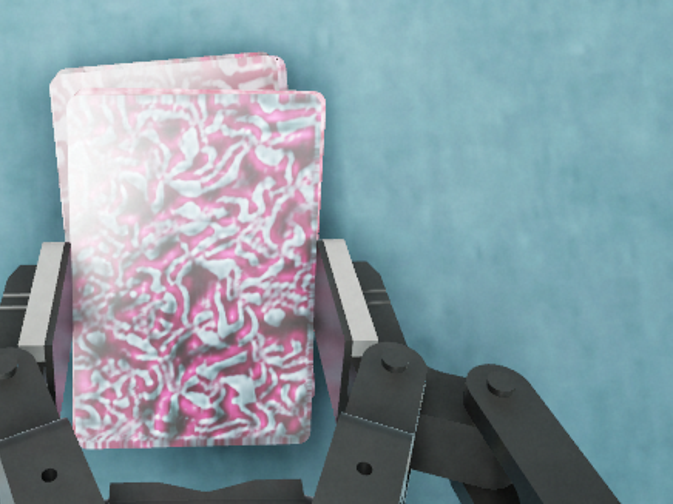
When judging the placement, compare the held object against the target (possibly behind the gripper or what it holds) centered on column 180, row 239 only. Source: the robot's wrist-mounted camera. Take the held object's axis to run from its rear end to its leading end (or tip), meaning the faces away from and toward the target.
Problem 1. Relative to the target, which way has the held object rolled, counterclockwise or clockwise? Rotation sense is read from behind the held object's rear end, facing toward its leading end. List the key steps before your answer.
Across its leading end, its midline runs from [72, 269] to [315, 270]
Matched to the target, that would run from [73, 283] to [315, 257]
So it's rolled about 7° clockwise
So: Clockwise
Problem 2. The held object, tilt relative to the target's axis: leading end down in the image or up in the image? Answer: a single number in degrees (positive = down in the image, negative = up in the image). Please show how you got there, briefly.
Leading end at [194, 270]
10 mm back along its center line: [196, 290]
If it were straight, that would be at [192, 282]
The difference has a component of 7.4 px down in the image
At about 4.36 px/mm, that's 7.4 / 4.36 = 1.7 mm
Its rear end leans asin(1.7 / 10) = 10° that way, so its leading end points up in the image
So: -10
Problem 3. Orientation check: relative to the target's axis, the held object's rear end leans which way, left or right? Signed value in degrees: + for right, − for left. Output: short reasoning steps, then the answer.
Leading end at [194, 270]
10 mm back along its center line: [196, 290]
If it were straight, that would be at [192, 282]
The difference has a component of 4.2 px right
At about 4.39 px/mm, that's 4.2 / 4.39 = 1.0 mm
Its rear end leans asin(1.0 / 10) = 6° that way, so its leading end points left
So: 6
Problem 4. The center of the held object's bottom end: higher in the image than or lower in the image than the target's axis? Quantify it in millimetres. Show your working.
Leading end at [194, 270], target at [180, 239]
Gap along the axis ≈ 12.1 mm
Pushed straight on, it lands at [197, 257]
Its miss has a component of 16.9 px down in the image
Scale that way ≈ 3.91 px/mm
Offset = 16.9 / 3.91 = 4.3 mm
So: 4.3 mm lower
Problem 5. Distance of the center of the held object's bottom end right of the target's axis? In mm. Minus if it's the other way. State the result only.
4.4
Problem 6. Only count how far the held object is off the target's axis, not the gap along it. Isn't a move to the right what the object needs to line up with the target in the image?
No
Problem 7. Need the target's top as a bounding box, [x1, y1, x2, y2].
[48, 52, 313, 422]
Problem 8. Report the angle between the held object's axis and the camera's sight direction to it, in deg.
26
